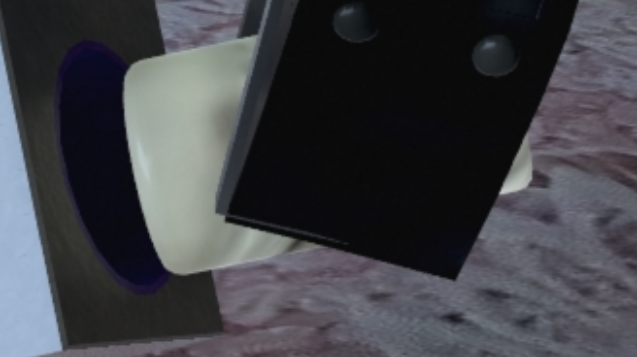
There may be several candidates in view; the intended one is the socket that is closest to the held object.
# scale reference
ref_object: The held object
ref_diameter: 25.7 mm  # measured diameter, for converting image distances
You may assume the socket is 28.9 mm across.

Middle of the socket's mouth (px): [119, 166]
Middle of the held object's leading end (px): [146, 171]
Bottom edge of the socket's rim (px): [150, 285]
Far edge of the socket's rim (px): [165, 154]
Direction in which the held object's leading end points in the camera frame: [-0.97, 0.20, 0.16]
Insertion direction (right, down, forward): [-0.88, 0.23, 0.42]
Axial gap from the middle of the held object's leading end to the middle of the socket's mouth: 3.8 mm
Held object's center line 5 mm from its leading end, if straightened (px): [184, 161]
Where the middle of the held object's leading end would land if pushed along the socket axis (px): [117, 178]
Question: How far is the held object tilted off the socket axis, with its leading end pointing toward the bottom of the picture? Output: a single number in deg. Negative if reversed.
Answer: -3
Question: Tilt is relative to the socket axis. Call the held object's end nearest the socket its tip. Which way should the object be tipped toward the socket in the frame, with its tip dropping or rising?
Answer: dropping
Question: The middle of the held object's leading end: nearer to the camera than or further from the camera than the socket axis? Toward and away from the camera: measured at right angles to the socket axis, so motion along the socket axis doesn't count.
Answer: Nearer
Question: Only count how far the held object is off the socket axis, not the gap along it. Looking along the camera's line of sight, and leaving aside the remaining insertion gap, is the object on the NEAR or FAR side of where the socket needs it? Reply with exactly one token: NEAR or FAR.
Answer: NEAR
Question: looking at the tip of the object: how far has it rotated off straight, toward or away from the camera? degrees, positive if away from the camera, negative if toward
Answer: -16°
